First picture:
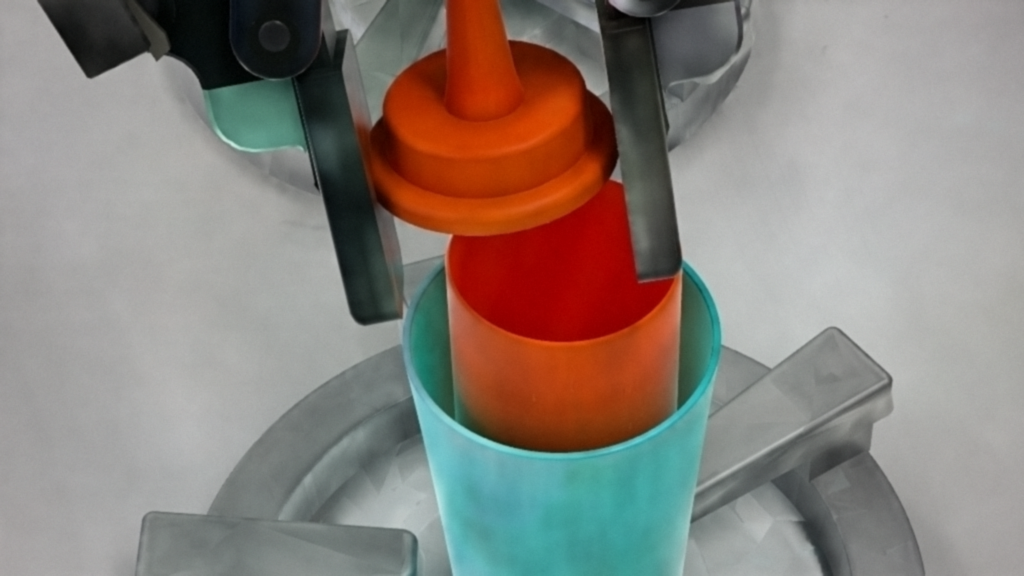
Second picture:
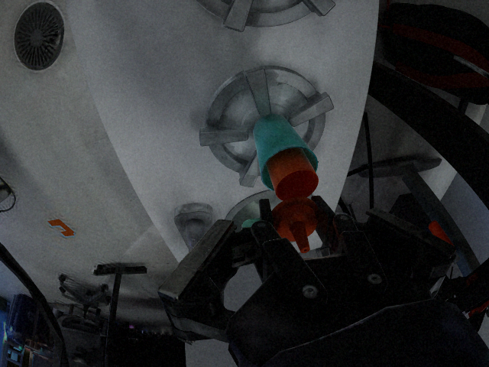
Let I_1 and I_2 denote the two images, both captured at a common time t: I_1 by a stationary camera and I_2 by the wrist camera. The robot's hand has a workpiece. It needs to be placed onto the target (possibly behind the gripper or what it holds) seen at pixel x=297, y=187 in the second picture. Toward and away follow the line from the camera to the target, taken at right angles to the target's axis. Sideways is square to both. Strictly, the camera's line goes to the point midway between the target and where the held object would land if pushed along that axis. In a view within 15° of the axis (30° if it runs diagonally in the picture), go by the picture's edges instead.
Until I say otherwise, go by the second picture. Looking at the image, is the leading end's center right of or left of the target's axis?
left

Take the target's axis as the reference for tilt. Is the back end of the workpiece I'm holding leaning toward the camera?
Yes.
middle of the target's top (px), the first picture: [563, 254]
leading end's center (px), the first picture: [491, 158]
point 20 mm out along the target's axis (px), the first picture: [560, 158]
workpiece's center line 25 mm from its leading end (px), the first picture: [472, 6]
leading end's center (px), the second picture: [293, 216]
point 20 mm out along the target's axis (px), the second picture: [305, 207]
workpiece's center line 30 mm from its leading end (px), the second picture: [305, 250]
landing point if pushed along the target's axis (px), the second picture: [284, 191]
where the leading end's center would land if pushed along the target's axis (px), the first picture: [499, 276]
